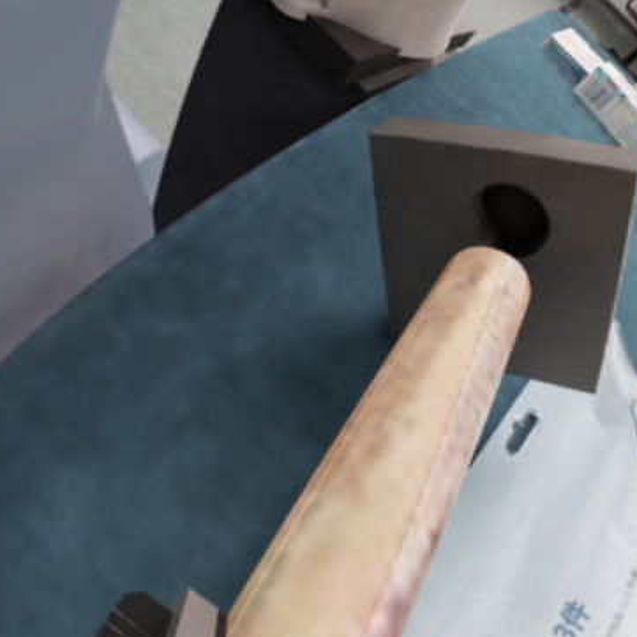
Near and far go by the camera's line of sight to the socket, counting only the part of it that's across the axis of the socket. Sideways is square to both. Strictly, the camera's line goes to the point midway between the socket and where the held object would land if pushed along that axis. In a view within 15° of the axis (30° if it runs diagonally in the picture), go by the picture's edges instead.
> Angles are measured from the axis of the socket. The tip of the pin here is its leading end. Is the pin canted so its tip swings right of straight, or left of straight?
Left

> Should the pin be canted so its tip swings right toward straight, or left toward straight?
Right

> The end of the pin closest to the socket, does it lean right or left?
It leans left.

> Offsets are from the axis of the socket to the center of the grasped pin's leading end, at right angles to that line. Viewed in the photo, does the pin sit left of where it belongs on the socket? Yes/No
No

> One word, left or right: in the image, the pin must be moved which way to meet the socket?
left

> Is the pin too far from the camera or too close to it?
Too far from the camera, by 5 mm.

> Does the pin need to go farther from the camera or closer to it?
Closer to the camera, by 5 mm.

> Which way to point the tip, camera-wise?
Toward the camera.

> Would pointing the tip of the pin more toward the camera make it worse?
No

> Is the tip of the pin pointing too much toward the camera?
No
